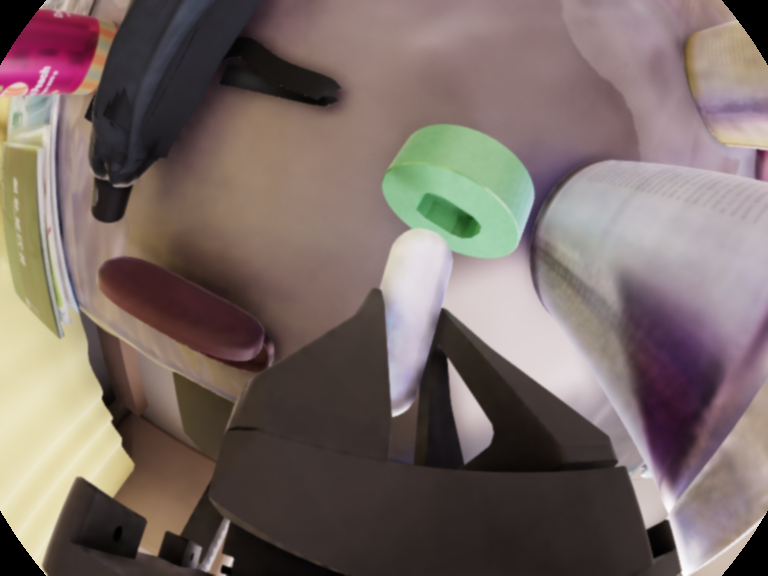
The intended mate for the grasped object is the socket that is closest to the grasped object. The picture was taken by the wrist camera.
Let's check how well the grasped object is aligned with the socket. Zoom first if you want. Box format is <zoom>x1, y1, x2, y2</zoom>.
<zoom>240, 90, 550, 400</zoom>
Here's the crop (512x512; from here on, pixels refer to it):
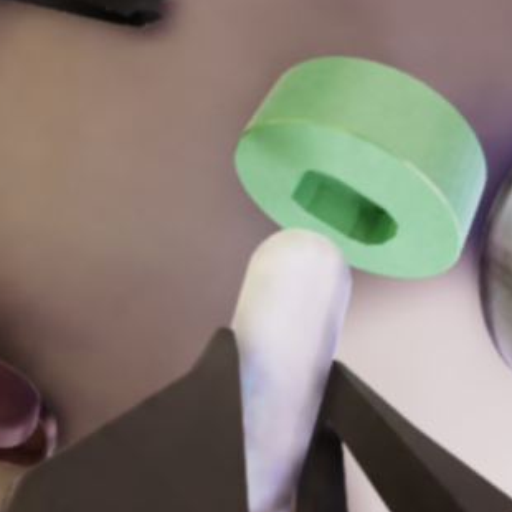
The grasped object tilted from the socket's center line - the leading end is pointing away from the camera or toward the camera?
Toward
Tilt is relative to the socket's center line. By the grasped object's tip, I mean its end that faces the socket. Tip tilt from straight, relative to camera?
6° toward the camera.
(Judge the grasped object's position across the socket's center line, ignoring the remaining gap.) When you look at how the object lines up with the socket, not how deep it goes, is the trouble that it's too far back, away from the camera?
No
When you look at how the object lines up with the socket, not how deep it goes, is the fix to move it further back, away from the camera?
Yes
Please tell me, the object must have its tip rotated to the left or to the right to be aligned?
To the right.
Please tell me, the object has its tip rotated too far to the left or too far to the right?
Too far to the left.
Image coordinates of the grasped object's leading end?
(310,234)
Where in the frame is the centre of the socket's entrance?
(342,209)
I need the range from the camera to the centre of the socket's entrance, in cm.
12.6 cm
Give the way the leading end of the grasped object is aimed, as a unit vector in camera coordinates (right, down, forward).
[0.27, -0.96, 0.10]
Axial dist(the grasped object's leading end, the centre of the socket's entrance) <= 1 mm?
No
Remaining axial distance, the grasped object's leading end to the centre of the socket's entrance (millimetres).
13 mm
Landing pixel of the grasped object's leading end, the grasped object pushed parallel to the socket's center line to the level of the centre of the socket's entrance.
(333,192)
